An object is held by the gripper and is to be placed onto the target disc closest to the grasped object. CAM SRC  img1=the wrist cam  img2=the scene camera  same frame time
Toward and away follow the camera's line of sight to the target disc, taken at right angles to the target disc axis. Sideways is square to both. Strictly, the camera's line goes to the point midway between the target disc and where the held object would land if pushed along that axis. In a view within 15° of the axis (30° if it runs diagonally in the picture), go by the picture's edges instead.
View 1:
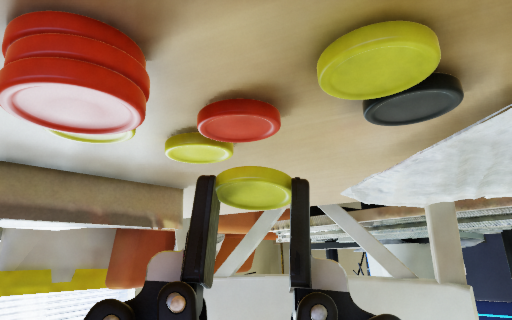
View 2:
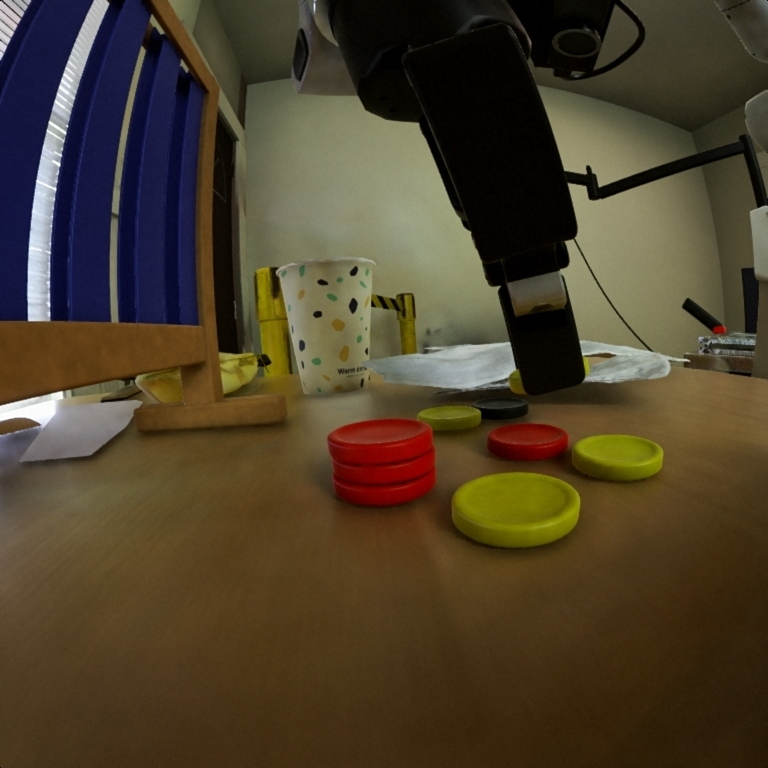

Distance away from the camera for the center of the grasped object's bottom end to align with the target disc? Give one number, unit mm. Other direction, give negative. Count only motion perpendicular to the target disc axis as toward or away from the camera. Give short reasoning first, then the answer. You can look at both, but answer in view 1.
View 1: leading end at [254, 183], target disc at [239, 129]
View 2: leading end at [550, 380], target disc at [527, 433]
Let g be the gap along the axis, d the offset away from view 1's camera, and s the offset to the right in view 1
s ≈ 5.3 mm
In view 1 it looks 21.0 mm out along the axis: 0.93 g + 0.36 d - 0.01 s = 21.0
In view 2 it looks 9.1 mm across the axis (right is positive): 1.0 d - 0.02 s = 9.1
Solving: g = 19.1 mm, d = 9.2 mm
Answer: -9.2
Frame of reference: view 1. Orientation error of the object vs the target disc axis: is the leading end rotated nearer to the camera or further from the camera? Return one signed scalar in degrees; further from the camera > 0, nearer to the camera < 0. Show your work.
If it were straight, the object would be seen about 78° from end-on
It's seen about 66° from end-on
Its back end leans 78 - 66 = 12° nearer to the camera, so its leading end points further from the camera
Answer: 12
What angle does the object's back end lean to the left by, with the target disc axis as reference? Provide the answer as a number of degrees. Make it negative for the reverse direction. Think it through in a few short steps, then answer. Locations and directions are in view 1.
Leading end at [254, 183]
10 mm back along its center line: [253, 207]
If it were straight, that would be at [255, 209]
The difference has a component of 2.3 px to the left
At about 2.63 px/mm, that's 2.3 / 2.63 = 0.9 mm
Its back end leans asin(0.9 / 10) = 5° that way, so its leading end points to the right
Answer: 5
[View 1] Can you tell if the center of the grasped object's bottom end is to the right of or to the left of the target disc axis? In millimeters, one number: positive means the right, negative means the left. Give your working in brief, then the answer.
Leading end at [254, 183], target disc at [239, 129]
Gap along the axis ≈ 19.0 mm
Pushed straight on, it lands at [253, 137]
Its miss has a component of 13.4 px to the right
Scale that way ≈ 2.54 px/mm
Offset = 13.4 / 2.54 = 5.3 mm
Answer: 5.3
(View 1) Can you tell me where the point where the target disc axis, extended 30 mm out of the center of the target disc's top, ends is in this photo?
[241, 208]
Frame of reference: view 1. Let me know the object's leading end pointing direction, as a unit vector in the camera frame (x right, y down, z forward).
[0.04, -0.88, 0.47]
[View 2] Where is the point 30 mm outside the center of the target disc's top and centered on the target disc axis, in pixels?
[526, 353]
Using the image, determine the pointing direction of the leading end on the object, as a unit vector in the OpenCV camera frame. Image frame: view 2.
[0.30, 0.94, 0.13]
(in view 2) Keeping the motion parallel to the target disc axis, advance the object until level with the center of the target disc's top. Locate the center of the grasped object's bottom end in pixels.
[550, 429]
